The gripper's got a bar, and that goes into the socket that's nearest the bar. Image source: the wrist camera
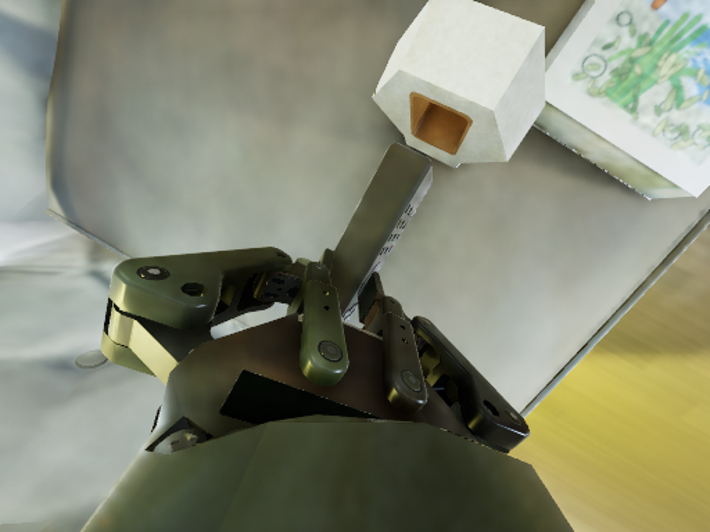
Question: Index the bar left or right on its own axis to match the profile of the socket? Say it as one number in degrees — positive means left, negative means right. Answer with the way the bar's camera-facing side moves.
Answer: -4.9

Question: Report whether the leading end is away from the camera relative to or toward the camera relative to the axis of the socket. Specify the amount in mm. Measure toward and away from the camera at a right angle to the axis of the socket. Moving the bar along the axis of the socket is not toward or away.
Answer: 1 mm away

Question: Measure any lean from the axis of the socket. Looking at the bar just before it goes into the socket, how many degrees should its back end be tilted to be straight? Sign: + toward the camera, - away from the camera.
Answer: +1.5°

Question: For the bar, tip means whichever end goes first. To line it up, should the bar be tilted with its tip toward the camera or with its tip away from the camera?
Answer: Tilt it 1.5° with its tip away from the camera.

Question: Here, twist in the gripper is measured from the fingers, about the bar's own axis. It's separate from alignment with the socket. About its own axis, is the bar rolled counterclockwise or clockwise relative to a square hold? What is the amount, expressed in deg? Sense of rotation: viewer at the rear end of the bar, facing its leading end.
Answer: 24.9° counterclockwise

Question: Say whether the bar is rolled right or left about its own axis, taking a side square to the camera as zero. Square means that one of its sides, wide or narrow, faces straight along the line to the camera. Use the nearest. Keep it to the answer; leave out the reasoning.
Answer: Left
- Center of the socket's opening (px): [436, 128]
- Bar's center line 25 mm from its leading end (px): [394, 198]
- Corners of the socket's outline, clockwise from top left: [412, 93], [470, 119], [453, 154], [413, 134]
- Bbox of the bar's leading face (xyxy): [393, 138, 434, 178]
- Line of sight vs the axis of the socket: 69.9°
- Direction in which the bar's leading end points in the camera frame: [0.47, -0.83, -0.29]

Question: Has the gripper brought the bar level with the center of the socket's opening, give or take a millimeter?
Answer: No
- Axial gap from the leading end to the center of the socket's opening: 20 mm
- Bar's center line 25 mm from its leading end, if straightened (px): [395, 198]
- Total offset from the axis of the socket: 1 mm
